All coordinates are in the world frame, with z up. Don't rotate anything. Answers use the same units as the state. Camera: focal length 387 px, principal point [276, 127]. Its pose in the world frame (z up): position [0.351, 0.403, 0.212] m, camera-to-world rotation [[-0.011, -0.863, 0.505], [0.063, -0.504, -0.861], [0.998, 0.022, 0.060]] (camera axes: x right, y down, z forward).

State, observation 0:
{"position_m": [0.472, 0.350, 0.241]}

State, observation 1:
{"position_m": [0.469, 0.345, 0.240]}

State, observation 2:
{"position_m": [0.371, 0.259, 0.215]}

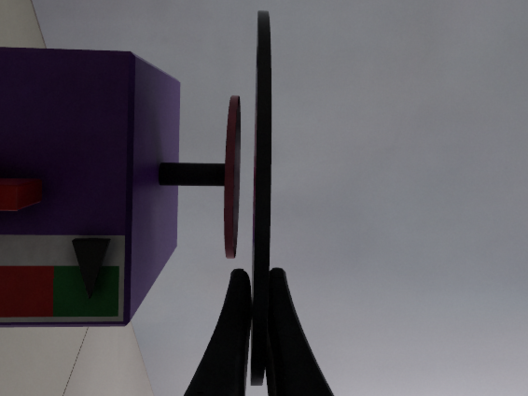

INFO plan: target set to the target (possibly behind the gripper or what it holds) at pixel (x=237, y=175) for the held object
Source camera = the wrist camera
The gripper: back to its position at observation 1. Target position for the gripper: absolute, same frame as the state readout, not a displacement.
[0.469, 0.345, 0.240]
